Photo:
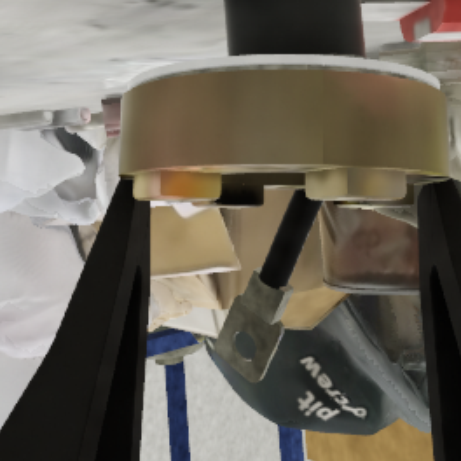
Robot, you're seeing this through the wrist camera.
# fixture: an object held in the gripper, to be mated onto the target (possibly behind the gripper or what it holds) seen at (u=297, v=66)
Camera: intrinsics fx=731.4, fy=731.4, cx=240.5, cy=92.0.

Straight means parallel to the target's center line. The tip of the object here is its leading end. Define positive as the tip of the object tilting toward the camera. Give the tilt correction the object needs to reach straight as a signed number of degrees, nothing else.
5

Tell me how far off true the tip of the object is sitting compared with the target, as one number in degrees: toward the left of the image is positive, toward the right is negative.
-5°

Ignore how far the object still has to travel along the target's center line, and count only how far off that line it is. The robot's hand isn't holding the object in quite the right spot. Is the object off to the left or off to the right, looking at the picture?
It's off to the left.

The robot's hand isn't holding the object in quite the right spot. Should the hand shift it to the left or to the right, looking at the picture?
It should shift it to the right.

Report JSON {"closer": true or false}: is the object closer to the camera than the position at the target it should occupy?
{"closer": true}

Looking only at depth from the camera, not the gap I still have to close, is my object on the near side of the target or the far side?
It's on the near side.
